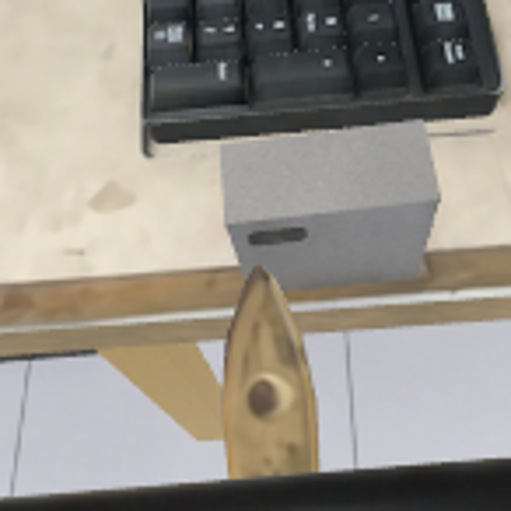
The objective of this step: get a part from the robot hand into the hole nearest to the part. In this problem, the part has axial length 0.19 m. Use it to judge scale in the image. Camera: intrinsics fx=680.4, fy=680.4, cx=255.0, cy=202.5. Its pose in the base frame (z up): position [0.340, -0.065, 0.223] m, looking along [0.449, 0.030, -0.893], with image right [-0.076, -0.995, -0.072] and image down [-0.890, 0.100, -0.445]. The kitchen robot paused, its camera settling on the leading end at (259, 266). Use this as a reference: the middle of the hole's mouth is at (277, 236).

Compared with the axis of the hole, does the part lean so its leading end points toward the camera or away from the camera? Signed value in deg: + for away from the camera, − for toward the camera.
-4
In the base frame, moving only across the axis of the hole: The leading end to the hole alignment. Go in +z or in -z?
-z
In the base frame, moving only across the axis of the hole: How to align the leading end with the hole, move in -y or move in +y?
-y
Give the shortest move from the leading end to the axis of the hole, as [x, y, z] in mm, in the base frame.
[0.0, -5.4, -8.7]
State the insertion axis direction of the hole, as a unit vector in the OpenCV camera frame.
[-0.08, -0.89, 0.45]
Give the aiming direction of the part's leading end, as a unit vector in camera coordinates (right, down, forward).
[-0.07, -0.92, 0.38]
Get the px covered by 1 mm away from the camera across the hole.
1.5
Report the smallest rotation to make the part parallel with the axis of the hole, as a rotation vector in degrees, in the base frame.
[0, 4, 1]
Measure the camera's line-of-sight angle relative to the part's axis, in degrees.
73°
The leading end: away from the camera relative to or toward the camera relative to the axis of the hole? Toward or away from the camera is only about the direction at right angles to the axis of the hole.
toward
